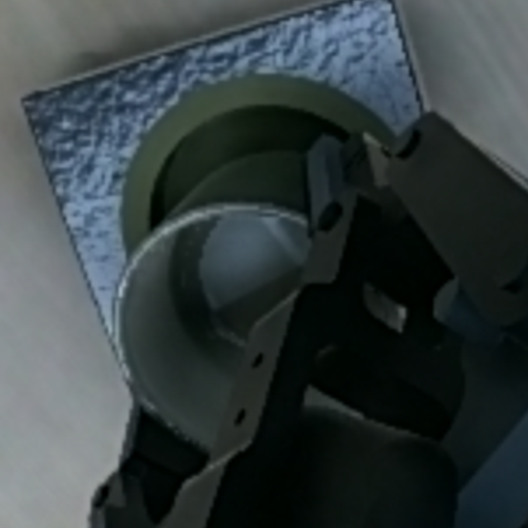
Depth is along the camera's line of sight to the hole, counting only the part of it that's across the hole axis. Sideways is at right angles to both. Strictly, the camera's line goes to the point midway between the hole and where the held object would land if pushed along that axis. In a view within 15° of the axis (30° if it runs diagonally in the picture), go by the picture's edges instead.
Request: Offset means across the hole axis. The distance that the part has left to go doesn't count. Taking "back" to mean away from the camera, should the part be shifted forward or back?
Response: forward
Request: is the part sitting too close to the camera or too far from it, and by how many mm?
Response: too far from the camera, 5 mm
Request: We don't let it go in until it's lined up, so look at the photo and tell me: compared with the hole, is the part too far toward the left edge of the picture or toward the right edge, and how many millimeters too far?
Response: Toward the right edge, 7 mm
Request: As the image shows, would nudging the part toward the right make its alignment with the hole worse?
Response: Yes
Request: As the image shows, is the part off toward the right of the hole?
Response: Yes
